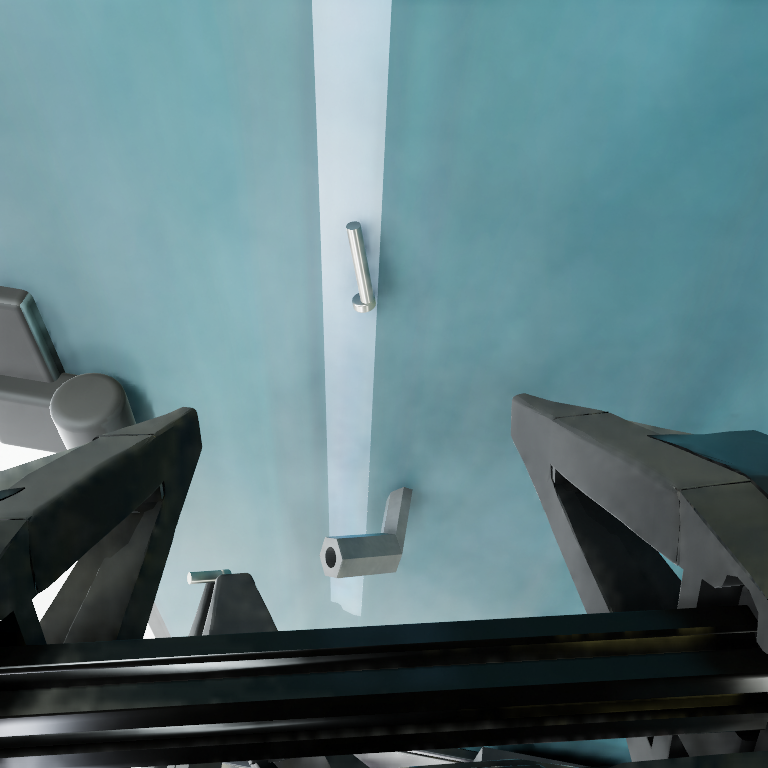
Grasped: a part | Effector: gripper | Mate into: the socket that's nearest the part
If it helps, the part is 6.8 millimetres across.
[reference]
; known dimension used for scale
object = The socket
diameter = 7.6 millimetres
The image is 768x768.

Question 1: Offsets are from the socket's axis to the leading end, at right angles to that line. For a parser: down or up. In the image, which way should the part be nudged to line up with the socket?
up
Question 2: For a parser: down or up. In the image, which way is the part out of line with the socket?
down
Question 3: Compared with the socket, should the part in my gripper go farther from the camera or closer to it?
It should go closer to the camera.
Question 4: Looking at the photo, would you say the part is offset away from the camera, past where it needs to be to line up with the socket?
Yes
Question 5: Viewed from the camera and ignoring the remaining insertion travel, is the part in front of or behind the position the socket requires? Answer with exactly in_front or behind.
behind
